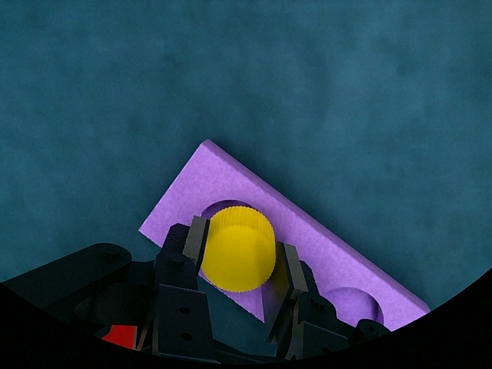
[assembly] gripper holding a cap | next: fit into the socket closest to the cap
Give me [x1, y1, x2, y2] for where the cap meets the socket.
[170, 150, 320, 300]
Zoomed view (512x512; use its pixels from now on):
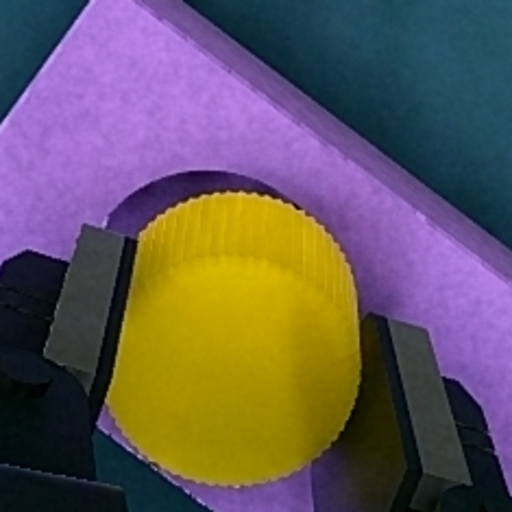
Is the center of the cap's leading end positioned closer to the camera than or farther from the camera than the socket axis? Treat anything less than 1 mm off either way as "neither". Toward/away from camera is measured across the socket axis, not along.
closer
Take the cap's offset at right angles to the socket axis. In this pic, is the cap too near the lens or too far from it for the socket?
Too near
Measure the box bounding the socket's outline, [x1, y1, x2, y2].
[81, 170, 339, 418]
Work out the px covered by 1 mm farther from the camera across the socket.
7.6
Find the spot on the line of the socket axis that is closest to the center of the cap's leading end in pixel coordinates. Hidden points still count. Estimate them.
[206, 305]
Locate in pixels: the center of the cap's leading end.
[235, 302]
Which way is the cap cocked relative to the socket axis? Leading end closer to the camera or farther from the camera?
closer
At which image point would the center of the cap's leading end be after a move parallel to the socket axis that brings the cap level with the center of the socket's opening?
[238, 293]
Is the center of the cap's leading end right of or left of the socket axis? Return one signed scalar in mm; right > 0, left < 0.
3
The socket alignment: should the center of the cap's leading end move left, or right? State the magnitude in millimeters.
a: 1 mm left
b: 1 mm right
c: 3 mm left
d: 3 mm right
c
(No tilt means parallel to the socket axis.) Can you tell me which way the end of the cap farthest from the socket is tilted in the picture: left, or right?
Right
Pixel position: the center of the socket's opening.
[210, 296]
